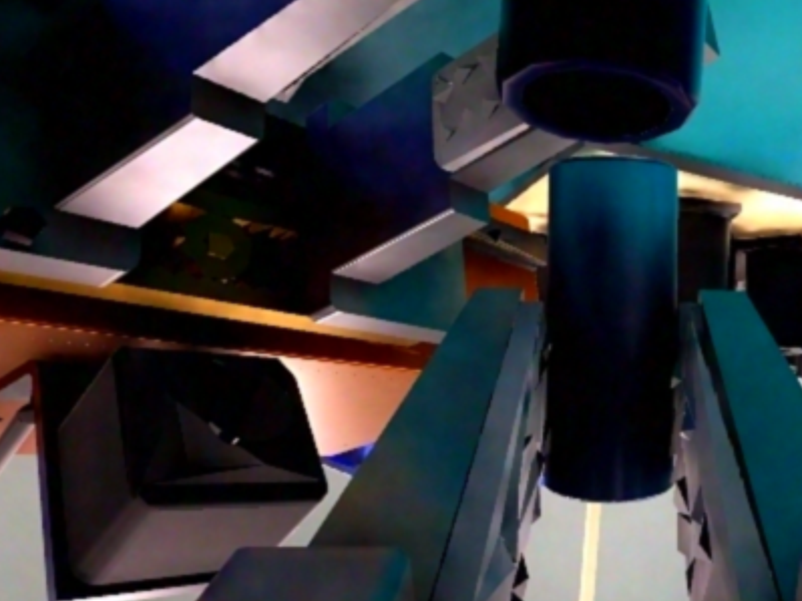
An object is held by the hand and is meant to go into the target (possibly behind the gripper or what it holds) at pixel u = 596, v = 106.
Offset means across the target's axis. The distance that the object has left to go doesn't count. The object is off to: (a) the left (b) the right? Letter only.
b

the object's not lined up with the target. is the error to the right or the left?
to the right

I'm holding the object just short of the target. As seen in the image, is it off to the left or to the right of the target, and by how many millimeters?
To the right, 2.1 mm

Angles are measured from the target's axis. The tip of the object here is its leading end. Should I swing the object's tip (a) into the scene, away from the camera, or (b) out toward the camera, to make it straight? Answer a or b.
a

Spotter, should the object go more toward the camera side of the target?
Yes

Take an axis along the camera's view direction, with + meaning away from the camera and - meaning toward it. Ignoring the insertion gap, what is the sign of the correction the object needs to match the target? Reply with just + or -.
-

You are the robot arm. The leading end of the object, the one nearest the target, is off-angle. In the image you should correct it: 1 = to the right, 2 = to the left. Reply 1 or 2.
1

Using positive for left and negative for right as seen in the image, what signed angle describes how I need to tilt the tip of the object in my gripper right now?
-4°
